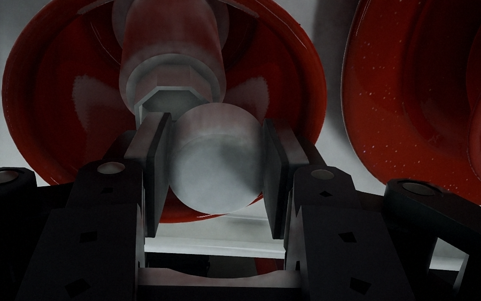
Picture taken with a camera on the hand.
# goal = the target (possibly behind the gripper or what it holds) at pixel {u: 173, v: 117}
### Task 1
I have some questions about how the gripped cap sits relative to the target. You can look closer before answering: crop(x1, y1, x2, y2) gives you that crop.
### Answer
crop(60, 10, 290, 240)
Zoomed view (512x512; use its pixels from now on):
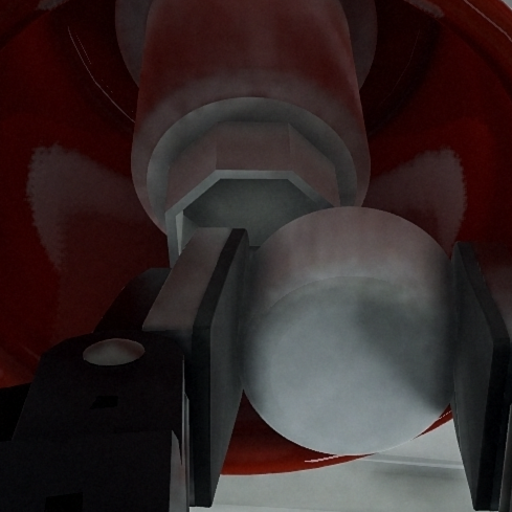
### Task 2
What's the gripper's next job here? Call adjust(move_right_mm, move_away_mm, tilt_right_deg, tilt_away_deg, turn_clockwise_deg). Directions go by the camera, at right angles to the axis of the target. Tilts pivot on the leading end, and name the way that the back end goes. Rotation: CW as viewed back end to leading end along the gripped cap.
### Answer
adjust(-13.1, -6.3, 5, 16, 0)
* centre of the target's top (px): (253, 240)
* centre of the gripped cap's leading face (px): (351, 311)
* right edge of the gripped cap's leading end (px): (463, 307)
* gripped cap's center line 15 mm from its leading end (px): (351, 366)
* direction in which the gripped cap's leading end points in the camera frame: [-0.05, -0.47, 0.88]
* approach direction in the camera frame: [-0.14, -0.69, 0.71]
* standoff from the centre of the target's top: 9.9 mm
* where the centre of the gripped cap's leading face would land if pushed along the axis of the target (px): (345, 266)
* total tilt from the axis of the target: 17 degrees
